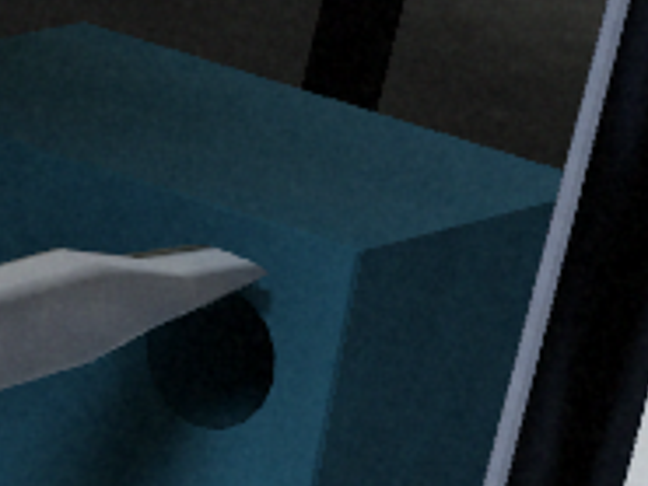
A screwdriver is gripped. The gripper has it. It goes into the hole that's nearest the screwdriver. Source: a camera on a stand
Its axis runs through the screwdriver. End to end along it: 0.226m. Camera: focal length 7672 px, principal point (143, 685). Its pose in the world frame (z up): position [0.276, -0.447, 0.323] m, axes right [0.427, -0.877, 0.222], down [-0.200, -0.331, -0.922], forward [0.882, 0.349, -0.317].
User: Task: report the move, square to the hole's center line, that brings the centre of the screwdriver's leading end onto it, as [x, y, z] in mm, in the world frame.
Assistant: [0.1, 1.5, -7.8]

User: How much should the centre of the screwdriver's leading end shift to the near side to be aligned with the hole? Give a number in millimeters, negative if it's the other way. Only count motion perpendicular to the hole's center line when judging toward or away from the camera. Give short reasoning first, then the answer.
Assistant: Leading end at (231, 259), hole at (208, 355)
Gap along the axis ≈ 3.1 mm
Pushed straight in, it lands at (253, 253)
Its miss has a component of 69.4 px to the near side
Scale that way ≈ 12.84 px/mm
Offset = 69.4 / 12.84 = 5.4 mm
So: -5.4
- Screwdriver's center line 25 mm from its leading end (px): (37, 310)
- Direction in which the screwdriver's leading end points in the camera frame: [0.51, -0.18, 0.84]
